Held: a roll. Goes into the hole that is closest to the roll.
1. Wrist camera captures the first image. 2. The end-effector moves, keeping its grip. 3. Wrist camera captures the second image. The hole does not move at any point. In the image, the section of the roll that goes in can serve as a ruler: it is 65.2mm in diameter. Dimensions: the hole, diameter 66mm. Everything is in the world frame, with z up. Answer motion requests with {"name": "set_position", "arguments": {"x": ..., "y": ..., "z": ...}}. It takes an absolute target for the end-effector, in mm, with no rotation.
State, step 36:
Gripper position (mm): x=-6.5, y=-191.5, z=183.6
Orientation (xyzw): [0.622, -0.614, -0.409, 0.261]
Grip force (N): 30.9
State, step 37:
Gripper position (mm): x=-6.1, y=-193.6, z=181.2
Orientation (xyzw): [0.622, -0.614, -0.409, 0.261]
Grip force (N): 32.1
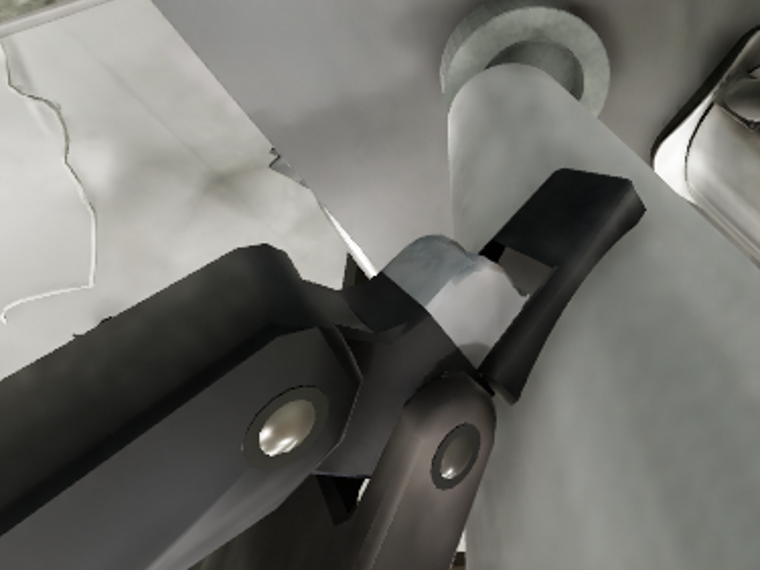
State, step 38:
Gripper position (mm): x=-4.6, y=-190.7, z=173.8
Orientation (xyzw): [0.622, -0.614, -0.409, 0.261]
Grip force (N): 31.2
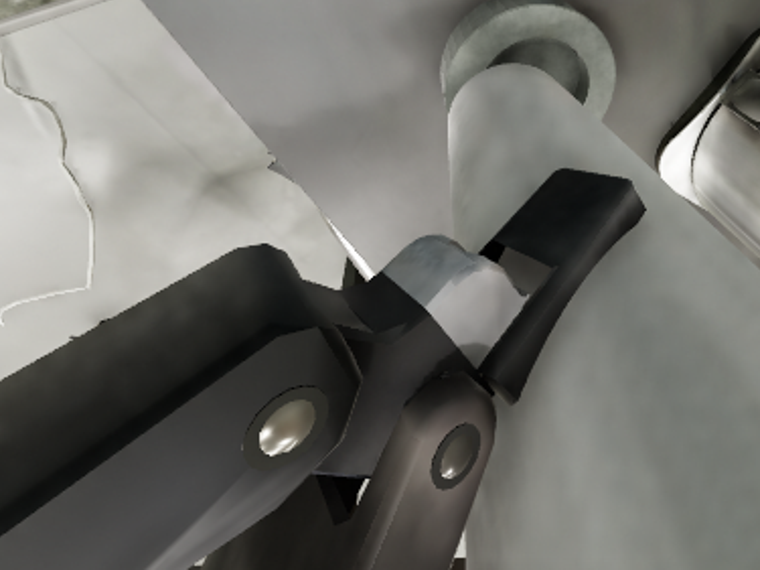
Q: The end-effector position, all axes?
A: x=-4.6, y=-190.7, z=173.8
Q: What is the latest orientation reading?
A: [0.622, -0.614, -0.409, 0.261]
